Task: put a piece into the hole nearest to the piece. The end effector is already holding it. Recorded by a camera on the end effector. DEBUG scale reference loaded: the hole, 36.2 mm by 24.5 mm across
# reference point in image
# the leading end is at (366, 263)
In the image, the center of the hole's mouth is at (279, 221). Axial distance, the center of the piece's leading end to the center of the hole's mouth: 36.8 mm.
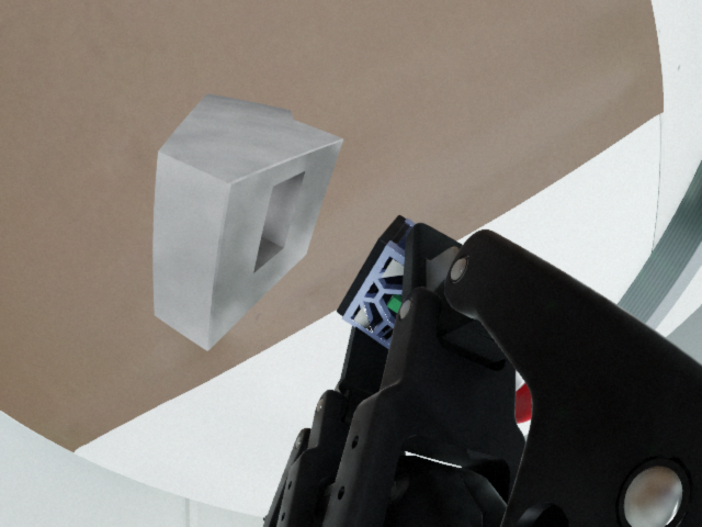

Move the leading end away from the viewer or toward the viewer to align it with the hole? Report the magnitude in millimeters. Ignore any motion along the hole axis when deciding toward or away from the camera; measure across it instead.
4 mm away
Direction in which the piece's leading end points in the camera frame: [-0.83, -0.55, 0.11]
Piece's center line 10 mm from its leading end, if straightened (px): (393, 276)
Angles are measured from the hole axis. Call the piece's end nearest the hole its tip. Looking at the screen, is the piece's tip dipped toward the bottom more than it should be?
No
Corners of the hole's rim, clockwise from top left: (273, 186), (305, 170), (284, 247), (253, 273)
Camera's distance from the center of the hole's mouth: 13.6 cm
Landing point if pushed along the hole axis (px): (275, 219)
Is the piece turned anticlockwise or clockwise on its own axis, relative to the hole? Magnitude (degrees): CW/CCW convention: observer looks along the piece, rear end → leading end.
4° anticlockwise
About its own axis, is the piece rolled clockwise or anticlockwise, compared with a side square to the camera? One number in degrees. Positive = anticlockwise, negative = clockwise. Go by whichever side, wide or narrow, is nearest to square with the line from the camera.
35
